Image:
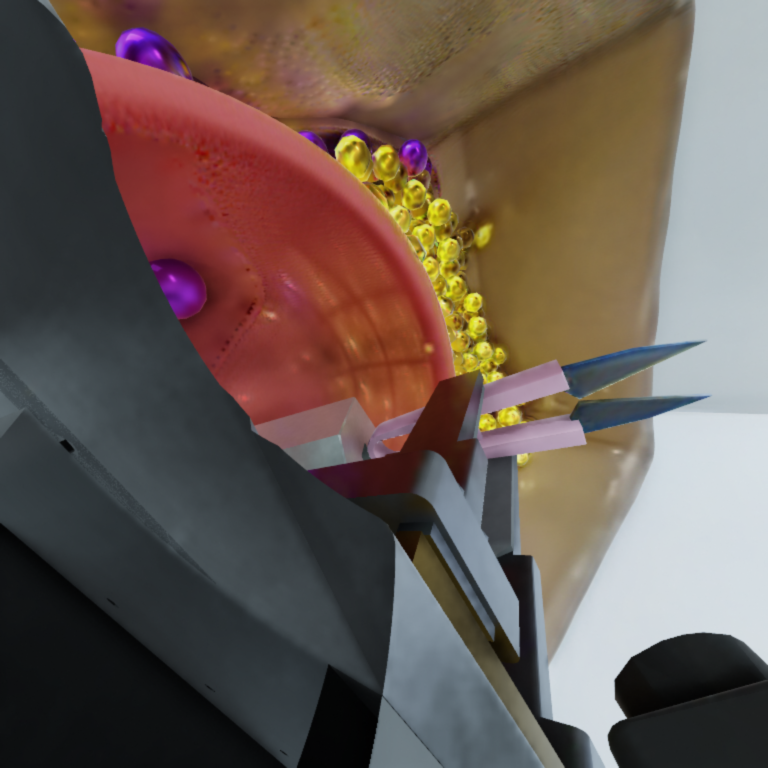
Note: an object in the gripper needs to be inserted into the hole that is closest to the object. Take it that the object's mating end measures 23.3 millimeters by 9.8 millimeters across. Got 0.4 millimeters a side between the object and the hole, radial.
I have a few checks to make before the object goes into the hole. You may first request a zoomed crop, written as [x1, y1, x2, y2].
[280, 310, 560, 590]
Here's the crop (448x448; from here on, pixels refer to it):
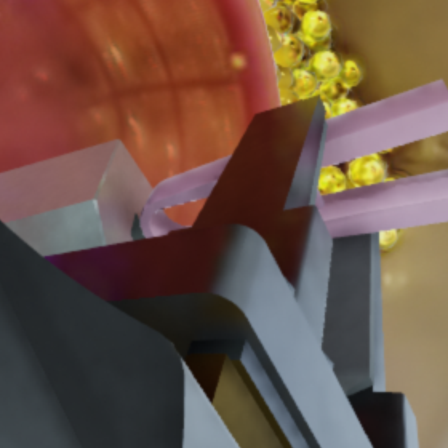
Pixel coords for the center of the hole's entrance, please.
(148, 258)
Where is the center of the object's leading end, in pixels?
(149, 224)
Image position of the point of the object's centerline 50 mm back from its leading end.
(333, 179)
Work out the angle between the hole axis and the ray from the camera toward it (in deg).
74 degrees
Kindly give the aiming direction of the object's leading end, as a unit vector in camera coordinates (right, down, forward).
[-0.84, 0.30, 0.44]
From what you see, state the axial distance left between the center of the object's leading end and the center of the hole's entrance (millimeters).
2.9 mm
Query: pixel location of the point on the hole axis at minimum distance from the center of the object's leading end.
(158, 256)
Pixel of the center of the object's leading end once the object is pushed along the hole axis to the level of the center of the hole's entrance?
(139, 227)
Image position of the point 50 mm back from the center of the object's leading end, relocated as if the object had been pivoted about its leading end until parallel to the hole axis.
(334, 177)
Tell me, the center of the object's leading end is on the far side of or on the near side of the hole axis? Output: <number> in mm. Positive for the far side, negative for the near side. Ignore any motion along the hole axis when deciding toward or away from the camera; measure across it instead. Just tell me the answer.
-2.1
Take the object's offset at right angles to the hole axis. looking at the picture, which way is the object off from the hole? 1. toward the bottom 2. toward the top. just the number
2
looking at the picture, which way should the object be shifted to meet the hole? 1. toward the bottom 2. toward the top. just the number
1
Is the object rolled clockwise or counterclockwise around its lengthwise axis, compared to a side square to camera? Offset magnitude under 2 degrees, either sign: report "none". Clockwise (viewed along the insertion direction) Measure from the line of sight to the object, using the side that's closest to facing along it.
counterclockwise
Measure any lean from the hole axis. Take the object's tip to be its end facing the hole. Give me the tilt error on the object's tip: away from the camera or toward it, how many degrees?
Away from the camera, 17°
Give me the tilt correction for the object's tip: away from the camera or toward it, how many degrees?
Toward the camera, 17°
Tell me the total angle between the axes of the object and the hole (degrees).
17 degrees
